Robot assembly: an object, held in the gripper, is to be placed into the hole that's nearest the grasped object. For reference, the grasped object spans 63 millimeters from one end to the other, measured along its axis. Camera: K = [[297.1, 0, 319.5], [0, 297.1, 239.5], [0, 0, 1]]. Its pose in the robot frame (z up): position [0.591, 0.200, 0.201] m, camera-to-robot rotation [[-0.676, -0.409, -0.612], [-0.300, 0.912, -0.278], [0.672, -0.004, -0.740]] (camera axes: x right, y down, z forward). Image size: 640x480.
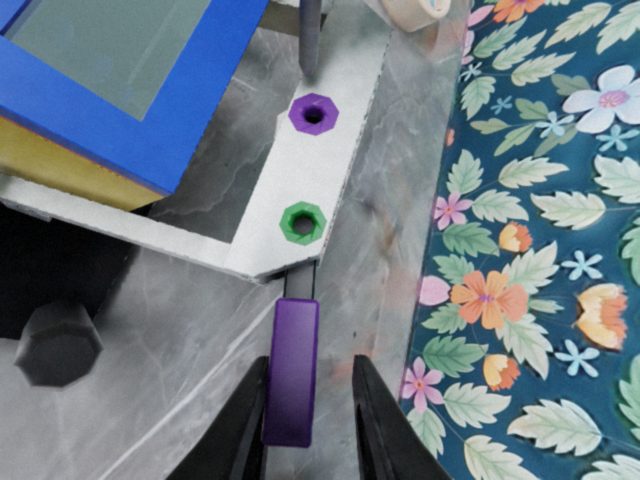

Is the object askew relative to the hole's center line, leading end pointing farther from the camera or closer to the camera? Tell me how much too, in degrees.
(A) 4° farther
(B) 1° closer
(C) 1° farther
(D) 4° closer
D

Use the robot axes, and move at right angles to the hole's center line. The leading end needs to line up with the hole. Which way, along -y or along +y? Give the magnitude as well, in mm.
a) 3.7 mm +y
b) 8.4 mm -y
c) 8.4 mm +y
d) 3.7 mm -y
c

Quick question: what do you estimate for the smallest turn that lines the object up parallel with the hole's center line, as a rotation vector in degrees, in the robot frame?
[-4, 3, 4]

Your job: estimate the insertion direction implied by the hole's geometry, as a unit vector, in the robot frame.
[-0.70, 0.00, -0.72]

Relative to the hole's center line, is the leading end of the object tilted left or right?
left

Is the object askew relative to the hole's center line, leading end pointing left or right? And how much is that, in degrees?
left, 4°

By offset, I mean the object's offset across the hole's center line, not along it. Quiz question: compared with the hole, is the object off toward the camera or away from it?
Away from it

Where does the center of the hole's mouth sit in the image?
(313, 113)

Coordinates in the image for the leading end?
(307, 75)

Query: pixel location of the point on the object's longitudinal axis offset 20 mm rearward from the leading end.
(310, 12)

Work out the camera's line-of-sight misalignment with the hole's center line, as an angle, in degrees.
40°

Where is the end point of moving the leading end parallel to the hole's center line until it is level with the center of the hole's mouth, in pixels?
(307, 91)

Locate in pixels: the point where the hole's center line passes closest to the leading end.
(313, 98)
